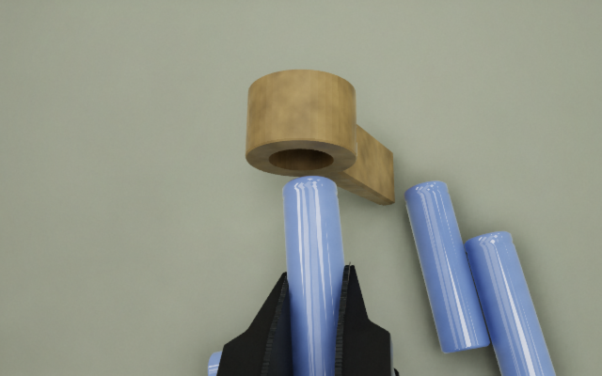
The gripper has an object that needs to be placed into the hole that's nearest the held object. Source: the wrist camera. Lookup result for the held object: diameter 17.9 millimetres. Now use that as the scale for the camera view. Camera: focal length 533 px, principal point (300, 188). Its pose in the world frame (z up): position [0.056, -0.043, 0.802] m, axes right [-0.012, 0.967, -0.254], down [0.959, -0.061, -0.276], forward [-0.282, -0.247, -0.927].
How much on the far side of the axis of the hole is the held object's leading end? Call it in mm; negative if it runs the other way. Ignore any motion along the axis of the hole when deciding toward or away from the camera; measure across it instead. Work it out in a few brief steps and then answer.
Leading end at (309, 186), hole at (301, 160)
Gap along the axis ≈ 8.3 mm
Pushed straight in, it lands at (309, 162)
Its miss has a component of 2.0 px further from the camera
Scale that way ≈ 0.99 px/mm
Offset = 2.0 / 0.99 = 2.0 mm
=> +2.0
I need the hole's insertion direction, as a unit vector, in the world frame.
[-1.00, 0.00, 0.00]
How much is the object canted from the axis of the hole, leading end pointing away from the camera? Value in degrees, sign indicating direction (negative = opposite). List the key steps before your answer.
If it were straight, the object would be seen about 73° from end-on
It's seen about 65° from end-on
Its tail end leans 73 - 65 = 8° nearer to the camera, so its leading end points further from the camera
=> +8
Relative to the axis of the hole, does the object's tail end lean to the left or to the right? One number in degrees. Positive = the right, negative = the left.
+4
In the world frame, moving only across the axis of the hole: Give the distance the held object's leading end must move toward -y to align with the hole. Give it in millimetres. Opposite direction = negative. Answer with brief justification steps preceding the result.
Move to the right ≈ -2.8 mm, along [0.00, 0.97, -0.25]
Move further from the camera ≈ -2.1 mm, along [0.00, -0.25, -0.97]
y: -2.8 × 0.97 + -2.1 × -0.25 = -2.2 mm
=> +2.2
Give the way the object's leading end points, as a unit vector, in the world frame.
[-0.99, -0.11, -0.13]
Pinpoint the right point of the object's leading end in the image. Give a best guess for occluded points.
(336, 184)
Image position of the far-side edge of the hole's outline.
(301, 170)
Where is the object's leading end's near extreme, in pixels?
(309, 174)
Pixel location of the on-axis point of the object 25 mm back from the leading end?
(315, 259)
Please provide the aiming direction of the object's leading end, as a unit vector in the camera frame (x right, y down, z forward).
[-0.07, -0.90, 0.42]
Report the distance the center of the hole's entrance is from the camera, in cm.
17.6 cm
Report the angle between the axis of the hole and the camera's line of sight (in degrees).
71 deg
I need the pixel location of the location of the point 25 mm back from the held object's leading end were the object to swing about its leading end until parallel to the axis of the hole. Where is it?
(308, 262)
